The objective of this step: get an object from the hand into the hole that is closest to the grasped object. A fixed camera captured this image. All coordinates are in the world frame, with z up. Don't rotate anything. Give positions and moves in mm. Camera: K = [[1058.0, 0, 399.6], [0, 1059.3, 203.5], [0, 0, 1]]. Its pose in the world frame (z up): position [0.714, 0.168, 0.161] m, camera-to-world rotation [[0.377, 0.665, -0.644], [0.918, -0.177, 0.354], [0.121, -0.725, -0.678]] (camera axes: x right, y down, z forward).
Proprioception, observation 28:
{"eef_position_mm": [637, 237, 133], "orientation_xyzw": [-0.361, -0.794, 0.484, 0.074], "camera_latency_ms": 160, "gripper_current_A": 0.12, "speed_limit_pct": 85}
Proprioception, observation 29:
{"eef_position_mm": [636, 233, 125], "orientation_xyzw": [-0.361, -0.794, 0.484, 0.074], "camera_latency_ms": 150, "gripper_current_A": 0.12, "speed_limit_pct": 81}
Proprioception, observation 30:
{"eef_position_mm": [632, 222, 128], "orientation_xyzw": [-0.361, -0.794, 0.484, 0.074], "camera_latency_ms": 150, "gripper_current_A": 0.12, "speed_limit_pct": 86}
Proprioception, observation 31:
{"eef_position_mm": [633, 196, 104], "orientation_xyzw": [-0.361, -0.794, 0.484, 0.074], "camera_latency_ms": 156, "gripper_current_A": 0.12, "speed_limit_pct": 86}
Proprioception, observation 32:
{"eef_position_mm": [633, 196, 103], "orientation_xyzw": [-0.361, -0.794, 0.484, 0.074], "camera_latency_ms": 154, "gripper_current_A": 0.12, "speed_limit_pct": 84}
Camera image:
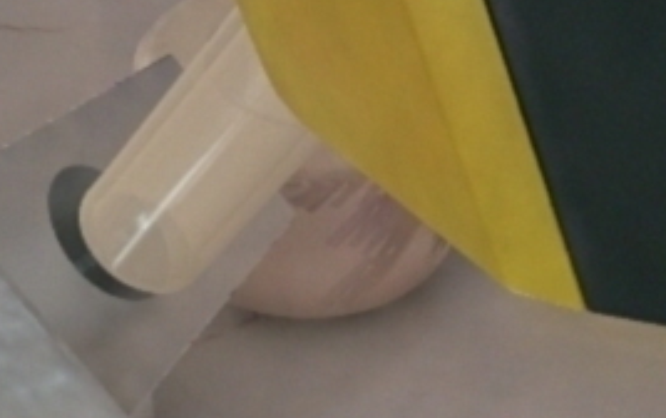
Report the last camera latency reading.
154 ms

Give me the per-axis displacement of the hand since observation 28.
[-4, -41, -30]

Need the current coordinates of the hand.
[633, 196, 103]

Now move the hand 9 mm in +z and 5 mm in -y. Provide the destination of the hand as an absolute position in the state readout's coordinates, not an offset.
[633, 191, 112]
